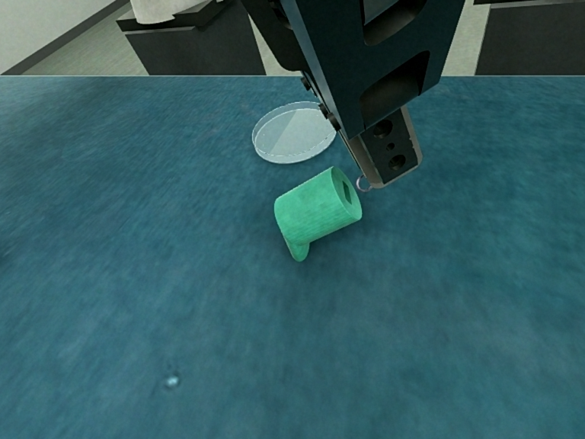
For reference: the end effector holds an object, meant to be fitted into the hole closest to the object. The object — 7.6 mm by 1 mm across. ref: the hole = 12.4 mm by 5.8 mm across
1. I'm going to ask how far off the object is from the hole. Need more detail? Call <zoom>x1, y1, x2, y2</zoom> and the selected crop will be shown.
<zoom>300, 140, 400, 240</zoom>
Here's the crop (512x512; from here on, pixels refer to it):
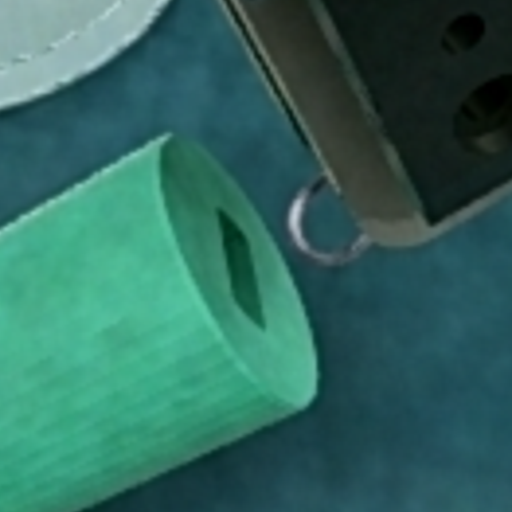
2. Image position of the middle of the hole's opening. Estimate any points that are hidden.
(241, 268)
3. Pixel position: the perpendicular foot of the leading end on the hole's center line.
(304, 236)
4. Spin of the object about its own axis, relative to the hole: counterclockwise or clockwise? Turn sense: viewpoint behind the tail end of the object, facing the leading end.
counterclockwise
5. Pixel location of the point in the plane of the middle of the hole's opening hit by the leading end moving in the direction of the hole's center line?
(230, 282)
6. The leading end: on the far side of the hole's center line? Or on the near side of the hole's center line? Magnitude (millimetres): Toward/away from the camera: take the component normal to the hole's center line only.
4.6 mm to the near side
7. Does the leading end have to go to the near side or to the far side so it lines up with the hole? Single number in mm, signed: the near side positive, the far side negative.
-4.6
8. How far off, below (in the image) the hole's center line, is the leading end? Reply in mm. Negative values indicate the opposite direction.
0.7
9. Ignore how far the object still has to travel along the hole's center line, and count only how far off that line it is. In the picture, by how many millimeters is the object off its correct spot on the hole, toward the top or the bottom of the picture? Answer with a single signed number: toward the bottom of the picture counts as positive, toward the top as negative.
+0.7 mm
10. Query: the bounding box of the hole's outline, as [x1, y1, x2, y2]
[215, 202, 267, 336]
